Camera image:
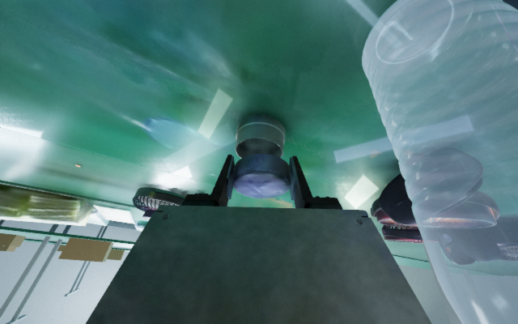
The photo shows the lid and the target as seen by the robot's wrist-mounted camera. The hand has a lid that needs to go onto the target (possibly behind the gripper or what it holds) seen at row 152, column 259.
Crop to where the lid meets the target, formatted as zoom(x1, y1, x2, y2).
zoom(220, 100, 320, 200)
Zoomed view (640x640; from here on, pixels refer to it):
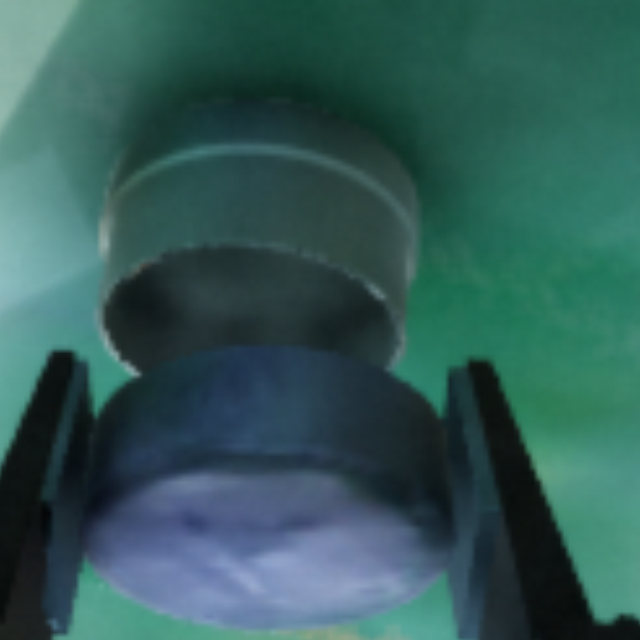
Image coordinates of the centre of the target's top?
[250, 335]
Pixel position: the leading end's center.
[268, 454]
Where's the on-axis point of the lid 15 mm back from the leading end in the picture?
[267, 528]
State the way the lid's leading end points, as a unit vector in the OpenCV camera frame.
[0.03, -0.81, 0.58]
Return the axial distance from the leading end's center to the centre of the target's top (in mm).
25.4
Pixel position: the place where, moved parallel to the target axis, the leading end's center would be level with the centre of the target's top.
[277, 334]
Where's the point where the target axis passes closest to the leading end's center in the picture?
[240, 454]
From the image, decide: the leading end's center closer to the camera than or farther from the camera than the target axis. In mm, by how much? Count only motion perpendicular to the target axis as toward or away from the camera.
1.0 mm closer
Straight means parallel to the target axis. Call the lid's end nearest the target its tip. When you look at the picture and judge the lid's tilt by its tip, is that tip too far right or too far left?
The tip is too far left.
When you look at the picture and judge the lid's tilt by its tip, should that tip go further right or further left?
The tip should go further right.
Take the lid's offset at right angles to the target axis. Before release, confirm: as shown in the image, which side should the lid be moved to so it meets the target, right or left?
Left
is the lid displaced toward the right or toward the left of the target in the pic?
toward the right
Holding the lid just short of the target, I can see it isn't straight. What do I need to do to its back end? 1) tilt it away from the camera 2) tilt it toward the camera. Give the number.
1
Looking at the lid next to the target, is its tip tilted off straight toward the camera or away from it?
Its tip is tilted off away from the camera.
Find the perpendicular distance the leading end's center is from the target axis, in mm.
5.1
